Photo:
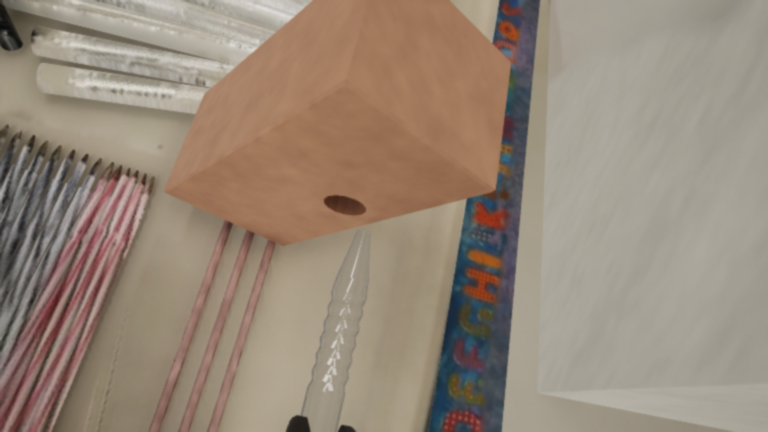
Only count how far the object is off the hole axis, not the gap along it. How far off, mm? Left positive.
-6.8 mm
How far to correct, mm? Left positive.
6.8 mm
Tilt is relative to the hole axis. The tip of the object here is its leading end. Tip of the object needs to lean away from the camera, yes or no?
Yes
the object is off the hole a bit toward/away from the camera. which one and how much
away, 2.9 mm
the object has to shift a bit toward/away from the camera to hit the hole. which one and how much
toward, 2.9 mm
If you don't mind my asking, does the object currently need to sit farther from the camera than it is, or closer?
closer
